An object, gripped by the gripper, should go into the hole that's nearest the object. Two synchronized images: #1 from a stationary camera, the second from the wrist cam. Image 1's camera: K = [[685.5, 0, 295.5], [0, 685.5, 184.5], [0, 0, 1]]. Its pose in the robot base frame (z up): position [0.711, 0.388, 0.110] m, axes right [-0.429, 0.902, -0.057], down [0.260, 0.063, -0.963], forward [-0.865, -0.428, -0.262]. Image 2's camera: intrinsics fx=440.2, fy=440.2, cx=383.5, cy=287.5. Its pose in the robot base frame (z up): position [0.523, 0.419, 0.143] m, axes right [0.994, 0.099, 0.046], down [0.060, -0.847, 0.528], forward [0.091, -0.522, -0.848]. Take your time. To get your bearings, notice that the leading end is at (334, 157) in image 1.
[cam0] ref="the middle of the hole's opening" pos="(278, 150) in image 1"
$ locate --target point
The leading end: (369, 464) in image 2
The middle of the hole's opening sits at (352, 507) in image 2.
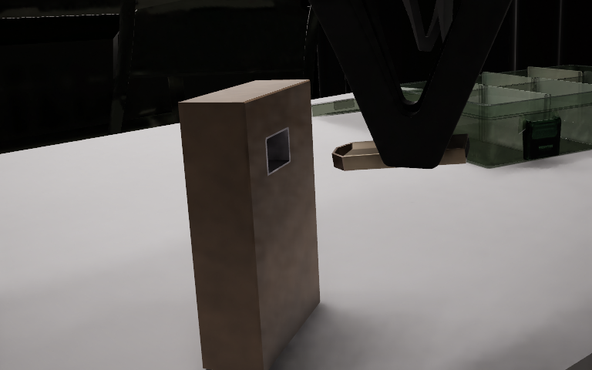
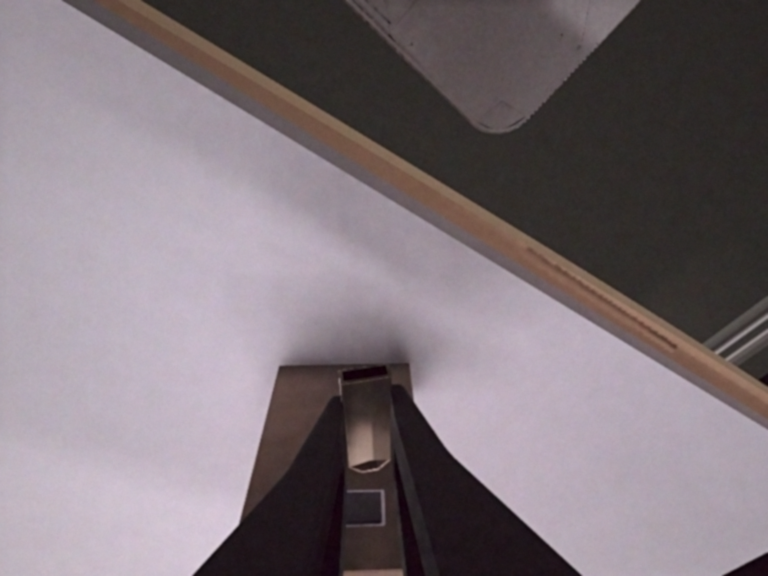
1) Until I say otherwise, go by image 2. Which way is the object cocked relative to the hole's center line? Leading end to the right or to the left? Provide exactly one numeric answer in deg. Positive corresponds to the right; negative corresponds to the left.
1
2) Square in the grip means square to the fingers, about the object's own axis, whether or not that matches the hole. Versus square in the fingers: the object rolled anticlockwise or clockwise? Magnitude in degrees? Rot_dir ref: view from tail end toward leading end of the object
Anticlockwise, 8°
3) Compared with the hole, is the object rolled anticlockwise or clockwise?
Anticlockwise
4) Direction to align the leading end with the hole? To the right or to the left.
Left
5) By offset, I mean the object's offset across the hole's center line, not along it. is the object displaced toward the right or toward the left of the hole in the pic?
toward the right
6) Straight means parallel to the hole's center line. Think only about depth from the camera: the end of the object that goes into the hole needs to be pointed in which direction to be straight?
Toward the camera
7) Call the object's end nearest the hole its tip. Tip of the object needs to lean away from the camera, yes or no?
No
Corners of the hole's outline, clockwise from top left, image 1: (266, 139), (287, 128), (289, 160), (268, 173)
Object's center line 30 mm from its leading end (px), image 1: (439, 150)
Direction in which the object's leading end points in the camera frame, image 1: [-0.93, 0.05, 0.35]
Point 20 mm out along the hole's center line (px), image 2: (349, 465)
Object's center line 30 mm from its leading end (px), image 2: (365, 394)
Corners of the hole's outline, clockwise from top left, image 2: (324, 492), (381, 491), (382, 523), (321, 525)
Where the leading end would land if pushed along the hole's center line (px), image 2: (370, 506)
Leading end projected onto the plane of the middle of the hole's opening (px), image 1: (272, 155)
